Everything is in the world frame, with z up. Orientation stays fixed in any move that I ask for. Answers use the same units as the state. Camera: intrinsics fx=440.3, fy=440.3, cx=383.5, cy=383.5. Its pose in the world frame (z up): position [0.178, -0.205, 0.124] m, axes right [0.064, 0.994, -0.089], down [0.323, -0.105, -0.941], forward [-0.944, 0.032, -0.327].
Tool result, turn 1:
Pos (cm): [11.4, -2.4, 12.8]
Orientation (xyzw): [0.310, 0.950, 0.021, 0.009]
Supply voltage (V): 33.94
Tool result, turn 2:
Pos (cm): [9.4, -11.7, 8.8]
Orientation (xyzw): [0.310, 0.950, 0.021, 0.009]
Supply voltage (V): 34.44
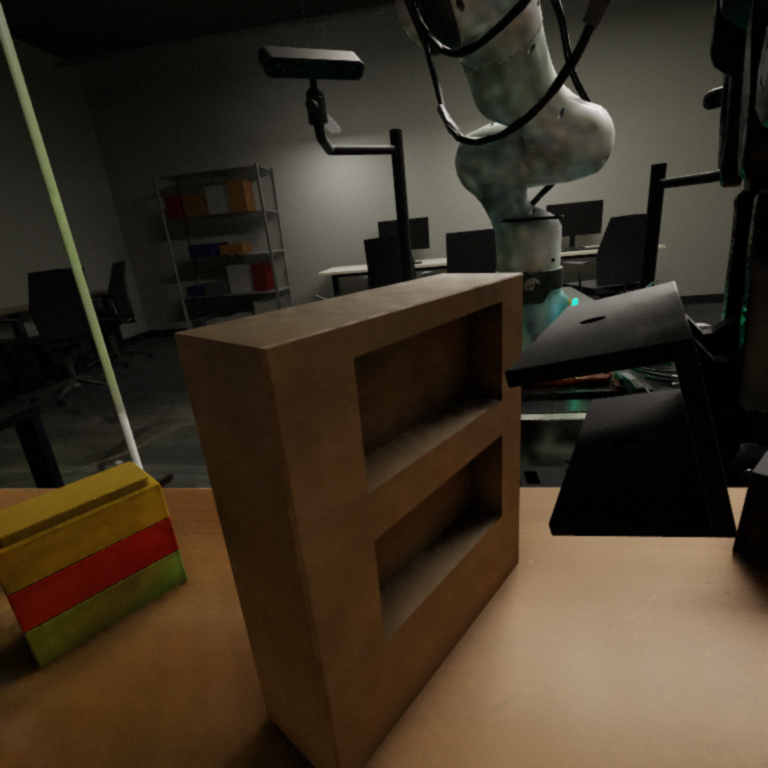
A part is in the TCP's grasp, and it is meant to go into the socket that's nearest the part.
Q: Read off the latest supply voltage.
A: 34.44 V
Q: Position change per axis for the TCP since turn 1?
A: [-2.0, -9.3, -4.0]
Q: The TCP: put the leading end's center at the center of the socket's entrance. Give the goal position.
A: [6.8, -14.3, 8.5]
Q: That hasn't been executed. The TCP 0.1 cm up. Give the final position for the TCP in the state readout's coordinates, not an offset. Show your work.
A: Now at [9.4, -11.7, 8.8]
Move by [0.0, 0.0, 0.1]
x: 9.4 + 0.0 = 9.4
y: -11.7 + 0.0 = -11.7
z: 8.8 + 0.1 = 8.9
Answer: [9.4, -11.7, 8.9]
